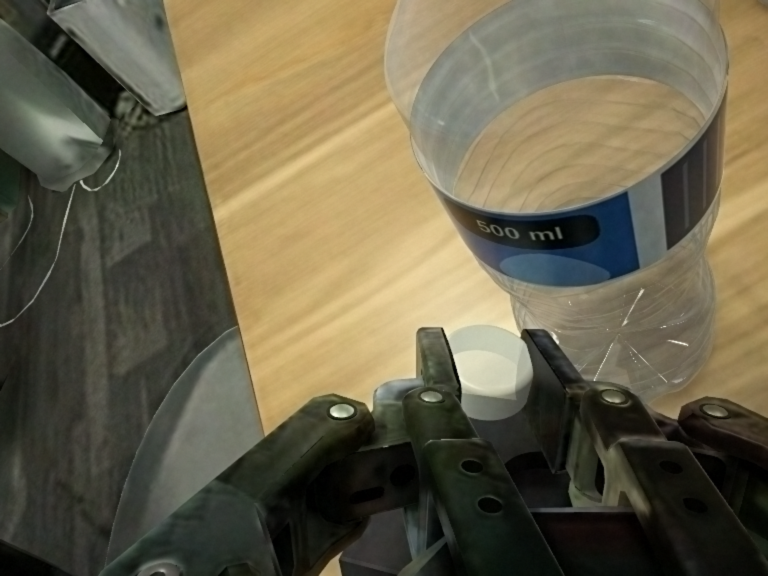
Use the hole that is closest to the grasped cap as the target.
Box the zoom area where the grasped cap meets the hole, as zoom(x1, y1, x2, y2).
zoom(270, 226, 620, 576)
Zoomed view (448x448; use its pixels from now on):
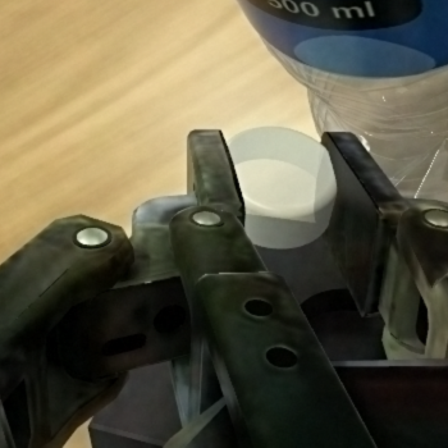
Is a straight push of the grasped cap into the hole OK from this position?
No. Tilt the grasped cap's back end 10 degrees left and 12 degrees farther from the camera, pivoting on its leading end. Shift the grasped cap 16.0 mm right and 1.7 mm closer to the camera. Then slide it straight in.
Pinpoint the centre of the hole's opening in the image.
(349, 328)
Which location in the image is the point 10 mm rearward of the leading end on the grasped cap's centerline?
(278, 168)
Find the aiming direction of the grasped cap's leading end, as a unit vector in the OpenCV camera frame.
[-0.02, 0.77, 0.64]
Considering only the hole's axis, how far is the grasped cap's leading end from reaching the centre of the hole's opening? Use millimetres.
33.9 mm
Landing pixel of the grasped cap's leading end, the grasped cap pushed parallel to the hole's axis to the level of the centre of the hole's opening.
(278, 320)
